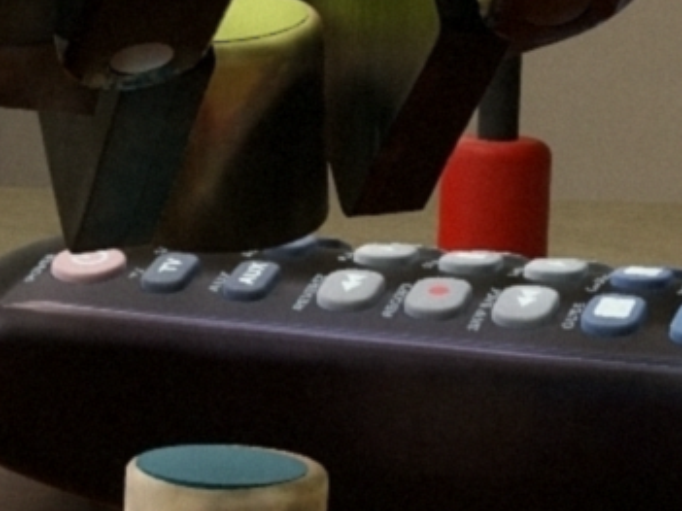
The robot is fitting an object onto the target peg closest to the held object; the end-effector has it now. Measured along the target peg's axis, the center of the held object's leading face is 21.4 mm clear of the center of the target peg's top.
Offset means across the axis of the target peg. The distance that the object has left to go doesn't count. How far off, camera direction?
2 mm too far from the camera.
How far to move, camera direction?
2 mm toward the camera.
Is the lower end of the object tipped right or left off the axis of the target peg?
right
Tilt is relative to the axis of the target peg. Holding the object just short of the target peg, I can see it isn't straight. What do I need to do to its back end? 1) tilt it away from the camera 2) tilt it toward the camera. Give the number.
1
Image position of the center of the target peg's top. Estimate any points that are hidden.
[228, 461]
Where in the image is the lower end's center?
[226, 222]
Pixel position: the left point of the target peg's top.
[126, 457]
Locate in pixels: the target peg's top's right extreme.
[329, 465]
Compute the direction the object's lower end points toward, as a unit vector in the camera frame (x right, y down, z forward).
[0.01, 0.94, 0.33]
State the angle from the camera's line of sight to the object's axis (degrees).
70
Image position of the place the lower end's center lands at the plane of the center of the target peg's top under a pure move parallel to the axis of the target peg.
[215, 455]
